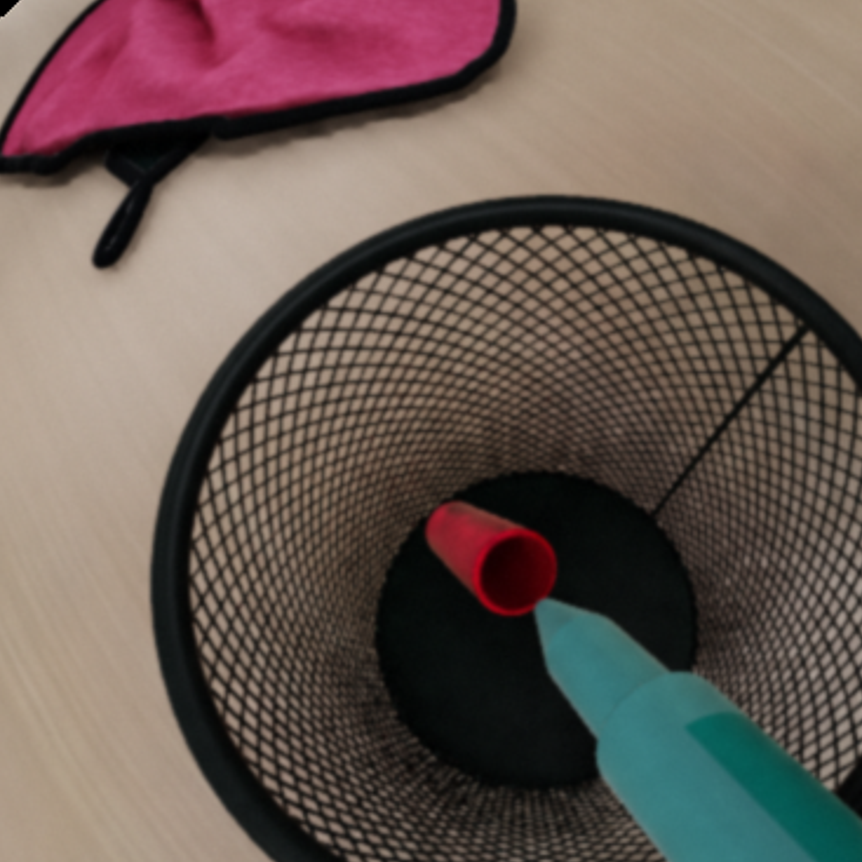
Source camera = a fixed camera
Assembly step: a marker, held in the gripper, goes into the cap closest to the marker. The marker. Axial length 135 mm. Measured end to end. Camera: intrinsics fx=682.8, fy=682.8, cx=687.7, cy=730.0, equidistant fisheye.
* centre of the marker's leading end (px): (543, 607)
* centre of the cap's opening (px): (516, 573)
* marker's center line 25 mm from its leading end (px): (618, 688)
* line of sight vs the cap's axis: 26°
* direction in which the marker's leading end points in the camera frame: [-0.52, -0.53, 0.66]
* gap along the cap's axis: 23.7 mm
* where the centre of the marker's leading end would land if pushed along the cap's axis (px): (492, 569)
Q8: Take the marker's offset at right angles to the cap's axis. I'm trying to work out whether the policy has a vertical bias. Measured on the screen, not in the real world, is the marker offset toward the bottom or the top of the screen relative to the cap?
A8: Top
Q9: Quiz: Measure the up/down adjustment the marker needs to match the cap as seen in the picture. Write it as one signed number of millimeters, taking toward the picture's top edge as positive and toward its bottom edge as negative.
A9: -1.8 mm
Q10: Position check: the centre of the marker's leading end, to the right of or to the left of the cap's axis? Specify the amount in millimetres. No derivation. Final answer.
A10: 4.5 mm left
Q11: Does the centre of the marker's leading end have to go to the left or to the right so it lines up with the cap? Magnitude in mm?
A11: 4.5 mm right
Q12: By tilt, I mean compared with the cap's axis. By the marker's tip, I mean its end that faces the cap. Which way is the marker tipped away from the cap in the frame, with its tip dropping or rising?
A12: rising
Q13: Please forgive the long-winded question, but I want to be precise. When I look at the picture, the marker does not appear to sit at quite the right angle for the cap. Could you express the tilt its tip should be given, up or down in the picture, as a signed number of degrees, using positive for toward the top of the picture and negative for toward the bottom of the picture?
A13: -6°
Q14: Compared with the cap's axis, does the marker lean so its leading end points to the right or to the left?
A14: right
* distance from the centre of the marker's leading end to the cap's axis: 4.8 mm
